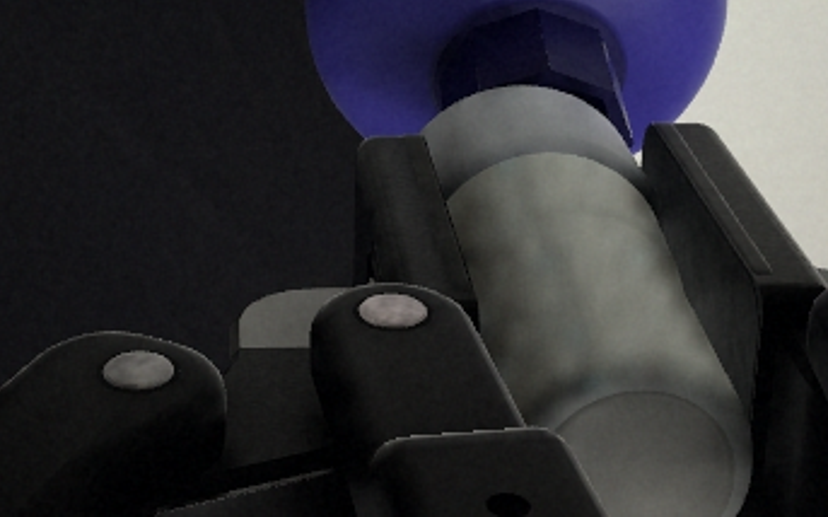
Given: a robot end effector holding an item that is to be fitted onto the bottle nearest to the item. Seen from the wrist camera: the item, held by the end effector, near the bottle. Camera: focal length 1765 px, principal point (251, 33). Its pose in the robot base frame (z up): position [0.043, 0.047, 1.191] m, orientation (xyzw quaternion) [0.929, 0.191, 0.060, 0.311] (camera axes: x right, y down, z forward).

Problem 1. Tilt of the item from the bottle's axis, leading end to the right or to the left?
left
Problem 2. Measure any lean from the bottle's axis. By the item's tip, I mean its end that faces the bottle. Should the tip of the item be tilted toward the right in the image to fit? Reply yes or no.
yes
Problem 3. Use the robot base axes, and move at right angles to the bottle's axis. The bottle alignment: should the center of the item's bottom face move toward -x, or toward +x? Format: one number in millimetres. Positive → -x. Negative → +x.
-4.4
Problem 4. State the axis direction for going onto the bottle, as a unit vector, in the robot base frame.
[0.00, 0.00, -1.00]
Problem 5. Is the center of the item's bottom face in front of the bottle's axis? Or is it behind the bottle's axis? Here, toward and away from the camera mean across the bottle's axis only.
in front
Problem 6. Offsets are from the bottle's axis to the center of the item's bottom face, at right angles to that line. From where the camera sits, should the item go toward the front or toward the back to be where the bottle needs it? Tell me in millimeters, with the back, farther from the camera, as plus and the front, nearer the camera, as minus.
+2.3 mm
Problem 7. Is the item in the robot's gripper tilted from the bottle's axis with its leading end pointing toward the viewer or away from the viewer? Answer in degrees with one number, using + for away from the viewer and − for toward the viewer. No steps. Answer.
+18
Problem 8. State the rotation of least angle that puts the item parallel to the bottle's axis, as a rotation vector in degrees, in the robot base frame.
[18, 5, 0]
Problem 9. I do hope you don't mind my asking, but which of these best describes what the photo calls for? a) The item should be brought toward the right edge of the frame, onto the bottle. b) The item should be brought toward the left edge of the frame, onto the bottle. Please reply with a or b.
a
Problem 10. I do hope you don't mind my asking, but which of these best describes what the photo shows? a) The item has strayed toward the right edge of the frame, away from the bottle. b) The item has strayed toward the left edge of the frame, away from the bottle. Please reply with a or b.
b
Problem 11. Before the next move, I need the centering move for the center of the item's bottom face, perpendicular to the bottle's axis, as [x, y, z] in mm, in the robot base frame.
[4.4, 0.4, 0.0]
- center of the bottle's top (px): (540, 142)
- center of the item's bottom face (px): (513, 199)
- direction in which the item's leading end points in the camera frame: [-0.03, -0.32, 0.95]
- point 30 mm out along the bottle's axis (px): (580, 351)
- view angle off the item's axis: 26°
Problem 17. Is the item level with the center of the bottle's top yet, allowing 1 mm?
no
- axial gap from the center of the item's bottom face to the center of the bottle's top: 10.5 mm
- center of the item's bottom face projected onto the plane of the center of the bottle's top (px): (502, 132)
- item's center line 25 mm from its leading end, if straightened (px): (544, 386)
